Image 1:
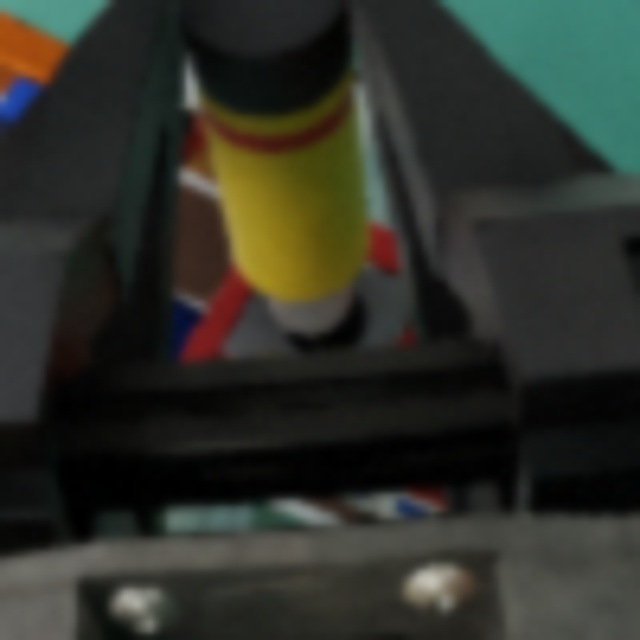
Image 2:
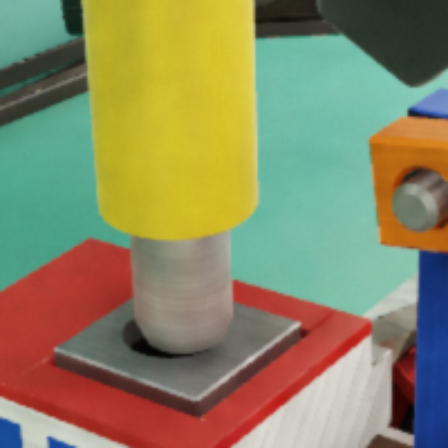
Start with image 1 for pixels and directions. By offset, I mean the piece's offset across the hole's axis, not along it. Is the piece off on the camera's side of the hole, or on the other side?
the other side
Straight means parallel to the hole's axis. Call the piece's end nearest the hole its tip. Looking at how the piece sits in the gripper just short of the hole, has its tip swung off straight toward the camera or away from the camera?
Its tip has swung 3° toward the camera.
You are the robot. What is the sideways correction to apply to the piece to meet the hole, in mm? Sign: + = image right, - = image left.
+2.0 mm
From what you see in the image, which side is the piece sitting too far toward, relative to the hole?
The left
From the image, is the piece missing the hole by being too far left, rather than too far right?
Yes
